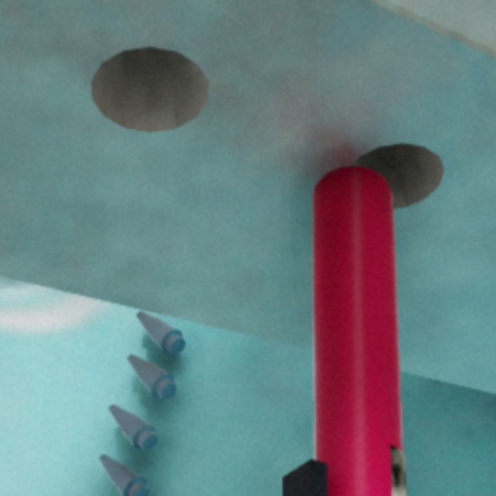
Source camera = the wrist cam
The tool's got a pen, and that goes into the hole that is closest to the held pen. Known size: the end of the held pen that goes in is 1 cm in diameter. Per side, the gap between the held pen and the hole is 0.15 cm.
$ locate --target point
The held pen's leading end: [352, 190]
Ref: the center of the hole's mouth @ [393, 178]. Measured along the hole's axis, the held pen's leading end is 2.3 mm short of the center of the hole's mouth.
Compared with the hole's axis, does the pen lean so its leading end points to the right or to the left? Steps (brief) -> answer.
Leading end at [352, 190]
30 mm back along its center line: [357, 404]
If it were straight, that would be at [385, 403]
The difference has a component of 28.1 px to the left
At about 8.79 px/mm, that's 28.1 / 8.79 = 3.2 mm
Its rear end leans asin(3.2 / 30) = 6° that way, so its leading end points to the right
Answer: right
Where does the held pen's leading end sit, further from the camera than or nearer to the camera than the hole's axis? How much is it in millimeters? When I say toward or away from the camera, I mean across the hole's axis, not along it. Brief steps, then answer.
Leading end at [352, 190], hole at [393, 178]
Gap along the axis ≈ 2.3 mm
Pushed straight in, it lands at [349, 175]
Its miss has a component of 11.1 px nearer to the camera
Scale that way ≈ 5.08 px/mm
Offset = 11.1 / 5.08 = 2.2 mm
Answer: 2.2 mm nearer
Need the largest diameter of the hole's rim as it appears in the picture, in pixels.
101
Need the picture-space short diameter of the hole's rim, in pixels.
64
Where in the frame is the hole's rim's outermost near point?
[389, 144]
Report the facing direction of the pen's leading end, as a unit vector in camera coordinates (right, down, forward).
[-0.02, -0.92, 0.40]
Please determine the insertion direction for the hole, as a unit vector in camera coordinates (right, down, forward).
[-0.12, -0.91, 0.39]
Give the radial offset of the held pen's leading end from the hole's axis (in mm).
5.8
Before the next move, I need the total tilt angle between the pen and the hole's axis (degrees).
6
